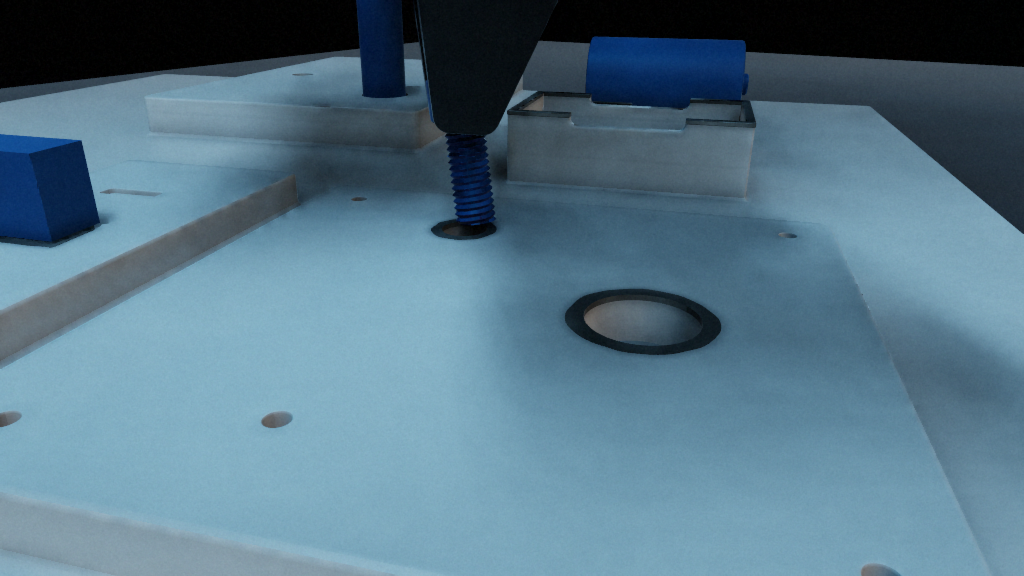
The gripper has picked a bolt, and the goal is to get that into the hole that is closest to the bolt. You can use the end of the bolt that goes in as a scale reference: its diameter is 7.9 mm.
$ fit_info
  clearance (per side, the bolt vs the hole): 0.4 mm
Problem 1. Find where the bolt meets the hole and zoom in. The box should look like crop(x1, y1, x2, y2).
crop(390, 130, 530, 270)
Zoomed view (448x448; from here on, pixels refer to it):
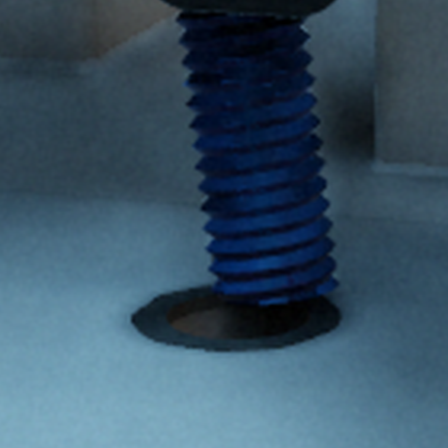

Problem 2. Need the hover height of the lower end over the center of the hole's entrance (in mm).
0.8

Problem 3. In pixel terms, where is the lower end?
(276, 291)

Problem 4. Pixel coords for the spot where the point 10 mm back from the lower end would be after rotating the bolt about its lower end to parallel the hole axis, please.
(274, 132)

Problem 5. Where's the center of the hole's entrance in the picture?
(237, 316)

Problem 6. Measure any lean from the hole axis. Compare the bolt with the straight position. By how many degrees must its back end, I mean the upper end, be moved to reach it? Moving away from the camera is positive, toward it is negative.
-6°

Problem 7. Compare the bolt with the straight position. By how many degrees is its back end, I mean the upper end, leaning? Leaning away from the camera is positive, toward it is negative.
+6°

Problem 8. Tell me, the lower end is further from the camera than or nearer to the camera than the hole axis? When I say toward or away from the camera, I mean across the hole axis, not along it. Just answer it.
Further

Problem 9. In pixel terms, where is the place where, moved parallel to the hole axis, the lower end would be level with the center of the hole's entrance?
(276, 304)

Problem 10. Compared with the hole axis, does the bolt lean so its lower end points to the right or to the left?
Right

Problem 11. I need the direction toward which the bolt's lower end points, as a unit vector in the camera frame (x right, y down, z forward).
[0.11, 0.95, 0.30]
